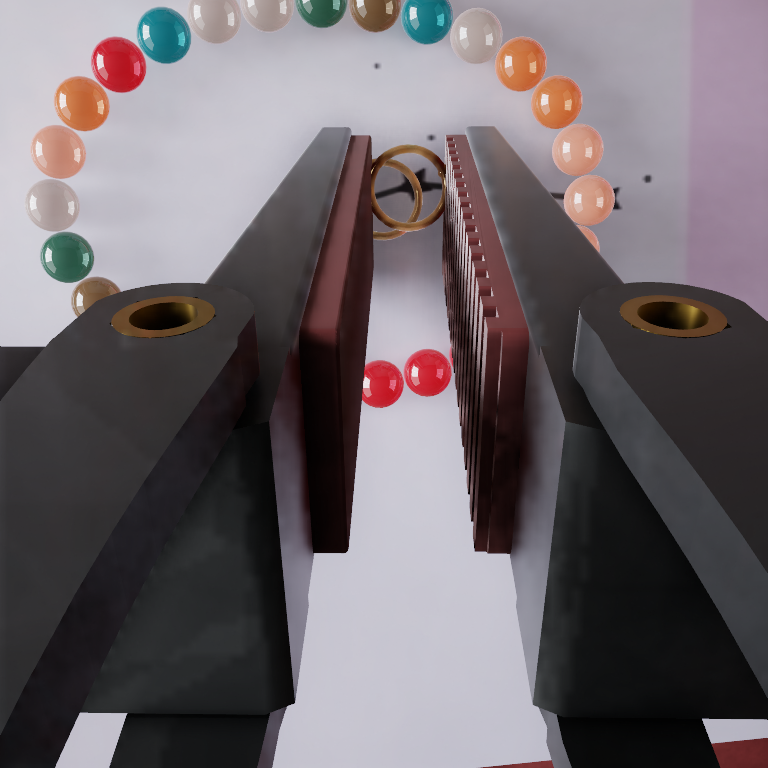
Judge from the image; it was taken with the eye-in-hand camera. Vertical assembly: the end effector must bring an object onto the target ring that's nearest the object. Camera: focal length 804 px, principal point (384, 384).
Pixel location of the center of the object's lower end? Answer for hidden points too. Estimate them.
(410, 187)

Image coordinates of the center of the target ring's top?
(381, 196)

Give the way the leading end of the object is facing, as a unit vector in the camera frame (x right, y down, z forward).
[0.02, -0.24, 0.97]

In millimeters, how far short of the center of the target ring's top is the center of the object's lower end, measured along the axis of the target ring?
Unclear when looking along the axis: about 0 to 7 mm. A look from the side would help.

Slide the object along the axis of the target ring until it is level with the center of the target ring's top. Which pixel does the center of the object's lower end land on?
(407, 188)

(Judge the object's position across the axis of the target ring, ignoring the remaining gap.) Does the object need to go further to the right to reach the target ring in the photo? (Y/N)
N

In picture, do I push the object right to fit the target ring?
No

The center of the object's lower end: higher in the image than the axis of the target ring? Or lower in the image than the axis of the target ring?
higher

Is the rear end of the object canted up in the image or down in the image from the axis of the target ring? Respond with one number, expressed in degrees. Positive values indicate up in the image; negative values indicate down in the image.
-3

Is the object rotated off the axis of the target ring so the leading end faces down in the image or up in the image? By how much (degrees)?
3 degrees up

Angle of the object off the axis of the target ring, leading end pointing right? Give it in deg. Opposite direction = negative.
5
